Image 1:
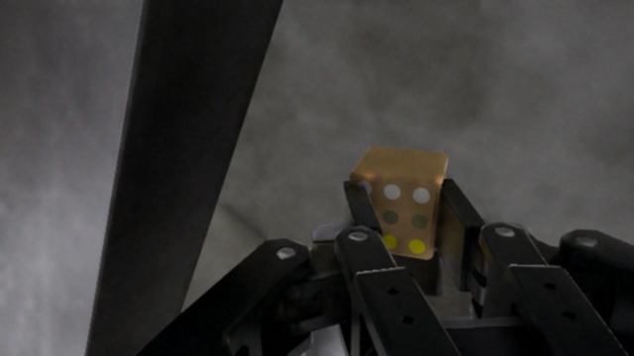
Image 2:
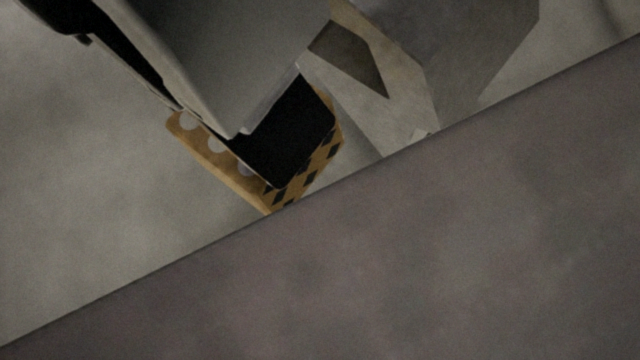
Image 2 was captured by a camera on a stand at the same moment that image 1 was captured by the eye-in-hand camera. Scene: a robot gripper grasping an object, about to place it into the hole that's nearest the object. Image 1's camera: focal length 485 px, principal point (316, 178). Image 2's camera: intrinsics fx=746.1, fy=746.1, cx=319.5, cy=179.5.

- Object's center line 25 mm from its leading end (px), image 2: (233, 165)
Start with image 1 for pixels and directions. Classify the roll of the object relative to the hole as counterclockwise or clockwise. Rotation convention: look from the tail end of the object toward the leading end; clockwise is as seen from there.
Clockwise
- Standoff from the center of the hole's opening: 15.6 mm
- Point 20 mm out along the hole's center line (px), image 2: (284, 103)
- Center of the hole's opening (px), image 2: (332, 44)
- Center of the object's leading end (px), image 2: (297, 89)
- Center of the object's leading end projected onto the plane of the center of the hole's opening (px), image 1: (394, 271)
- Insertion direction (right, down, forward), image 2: [0.62, -0.77, 0.12]
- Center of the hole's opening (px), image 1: (399, 268)
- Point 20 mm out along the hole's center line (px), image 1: (402, 221)
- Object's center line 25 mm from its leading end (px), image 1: (400, 172)
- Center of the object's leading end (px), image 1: (396, 234)
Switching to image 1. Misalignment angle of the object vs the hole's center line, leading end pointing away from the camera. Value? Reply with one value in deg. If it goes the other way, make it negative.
1
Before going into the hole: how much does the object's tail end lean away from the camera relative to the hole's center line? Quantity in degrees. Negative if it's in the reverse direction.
-1
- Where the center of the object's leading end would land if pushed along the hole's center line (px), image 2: (335, 43)
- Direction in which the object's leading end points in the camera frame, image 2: [0.63, -0.76, 0.14]
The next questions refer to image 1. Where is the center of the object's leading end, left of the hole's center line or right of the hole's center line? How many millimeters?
Left, 1.8 mm
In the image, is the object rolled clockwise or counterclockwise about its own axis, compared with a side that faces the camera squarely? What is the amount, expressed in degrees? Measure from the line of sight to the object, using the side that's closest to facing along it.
Clockwise, 9°
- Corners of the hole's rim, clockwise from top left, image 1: (362, 244), (439, 251), (443, 297), (353, 287)
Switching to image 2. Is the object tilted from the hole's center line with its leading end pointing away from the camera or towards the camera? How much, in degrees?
Away, 1°
